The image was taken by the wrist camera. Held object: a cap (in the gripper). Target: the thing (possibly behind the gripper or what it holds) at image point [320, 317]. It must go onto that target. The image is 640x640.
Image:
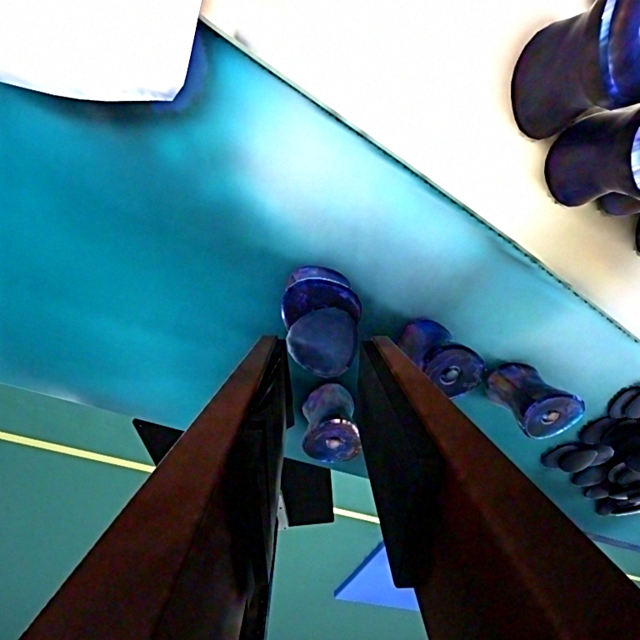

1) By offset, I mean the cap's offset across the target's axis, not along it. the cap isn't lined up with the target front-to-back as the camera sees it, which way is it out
back, away from the camera
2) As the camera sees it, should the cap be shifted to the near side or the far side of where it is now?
the near side
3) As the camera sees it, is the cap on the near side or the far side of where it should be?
the far side
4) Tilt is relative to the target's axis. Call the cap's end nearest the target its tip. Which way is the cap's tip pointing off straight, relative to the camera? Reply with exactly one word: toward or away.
away
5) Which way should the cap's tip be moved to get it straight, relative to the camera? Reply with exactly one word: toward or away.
toward
